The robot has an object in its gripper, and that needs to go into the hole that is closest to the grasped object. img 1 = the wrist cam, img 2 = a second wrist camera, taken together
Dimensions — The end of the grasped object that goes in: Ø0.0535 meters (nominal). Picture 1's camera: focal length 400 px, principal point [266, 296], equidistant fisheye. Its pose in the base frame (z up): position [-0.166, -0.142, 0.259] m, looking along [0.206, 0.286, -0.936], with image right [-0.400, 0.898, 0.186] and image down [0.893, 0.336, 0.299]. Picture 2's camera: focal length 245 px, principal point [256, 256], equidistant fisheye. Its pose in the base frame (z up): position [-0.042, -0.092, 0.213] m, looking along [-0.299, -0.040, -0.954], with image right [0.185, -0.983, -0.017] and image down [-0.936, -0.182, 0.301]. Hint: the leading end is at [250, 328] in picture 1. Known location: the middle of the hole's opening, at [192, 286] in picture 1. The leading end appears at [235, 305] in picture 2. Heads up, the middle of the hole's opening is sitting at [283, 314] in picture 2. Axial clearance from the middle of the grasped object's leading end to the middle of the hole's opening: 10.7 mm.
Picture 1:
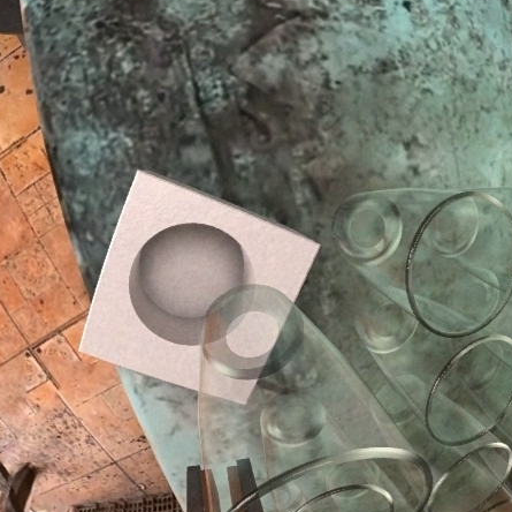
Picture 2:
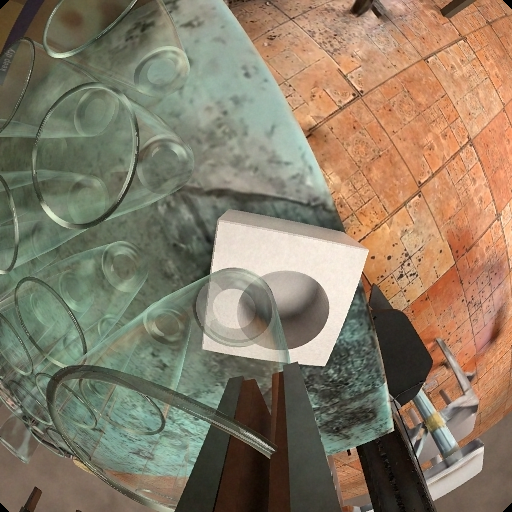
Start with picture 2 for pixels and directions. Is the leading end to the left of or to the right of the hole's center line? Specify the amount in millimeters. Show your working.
Leading end at [235, 305], hole at [283, 314]
Gap along the axis ≈ 10.7 mm
Pushed straight in, it lands at [237, 297]
Its miss has a component of 46.5 px left
Scale that way ≈ 1.61 px/mm
Offset = 46.5 / 1.61 = 28.9 mm
So: 28.9 mm left

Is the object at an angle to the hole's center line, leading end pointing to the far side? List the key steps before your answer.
Leading end at [235, 305]
50 mm back along its center line: [213, 351]
If it were straight, that would be at [224, 365]
The difference has a component of 12.0 px to the near side
At about 1.87 px/mm, that's 12.0 / 1.87 = 6.4 mm
Its rear end leans asin(6.4 / 50) = 7° that way, so its leading end points to the far side
So: Yes

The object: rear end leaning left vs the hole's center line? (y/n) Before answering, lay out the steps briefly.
Leading end at [235, 305]
50 mm back along its center line: [213, 351]
If it were straight, that would be at [224, 365]
The difference has a component of 9.7 px left
At about 2.5 px/mm, that's 9.7 / 2.5 = 3.9 mm
Its rear end leans asin(3.9 / 50) = 4° that way, so its leading end points right
So: Yes

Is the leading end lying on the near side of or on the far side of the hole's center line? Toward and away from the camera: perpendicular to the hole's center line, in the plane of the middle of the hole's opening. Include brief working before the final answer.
Picture 2: leading end at [235, 305], hole at [283, 314]
Picture 1: leading end at [250, 328], hole at [192, 286]
Let g be the gap along the axis, d the offset away from picture 2's camera, and s the offset to the right in picture 2
s ≈ -28.9 mm
In picture 2 it looks -9.1 mm out along the axis: 0.52 g + 0.84 d + 0.15 s = -9.1
In picture 1 it looks 20.0 mm out along the axis: 0.28 g - 0.94 d - 0.19 s = 20.0
Solving: g = 10.6 mm, d = -12.3 mm
So: Near side
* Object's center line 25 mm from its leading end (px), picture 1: [262, 359]
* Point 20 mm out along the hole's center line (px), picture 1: [192, 300]
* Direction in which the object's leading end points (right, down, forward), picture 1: [-0.23, -0.43, 0.87]
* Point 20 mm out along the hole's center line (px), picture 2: [286, 332]
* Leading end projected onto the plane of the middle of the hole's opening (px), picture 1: [246, 320]

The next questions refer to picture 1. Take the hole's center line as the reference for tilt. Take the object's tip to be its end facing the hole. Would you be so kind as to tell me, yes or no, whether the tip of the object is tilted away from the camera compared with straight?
No
